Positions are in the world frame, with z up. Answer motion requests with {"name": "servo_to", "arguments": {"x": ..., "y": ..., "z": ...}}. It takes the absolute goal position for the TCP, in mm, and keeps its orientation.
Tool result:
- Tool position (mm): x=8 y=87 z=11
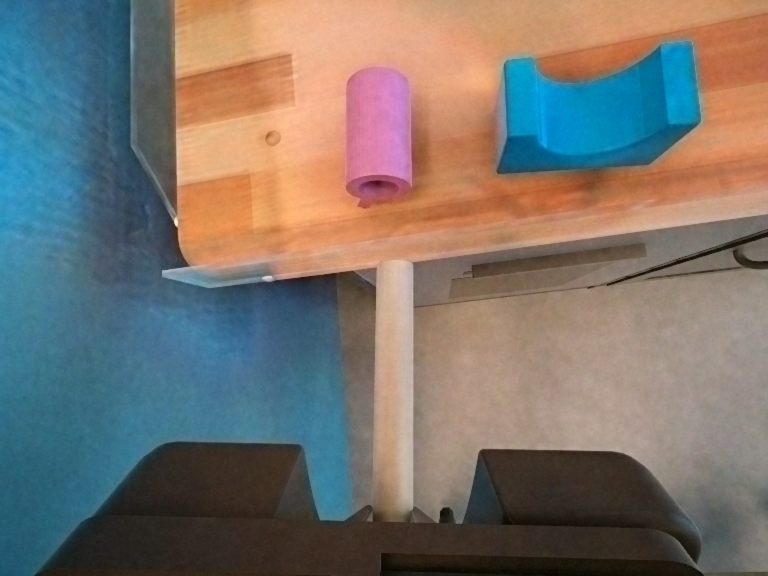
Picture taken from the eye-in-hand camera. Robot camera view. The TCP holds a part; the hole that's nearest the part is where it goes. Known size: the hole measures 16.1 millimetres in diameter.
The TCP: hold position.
{"name": "servo_to", "arguments": {"x": 8, "y": 87, "z": 11}}
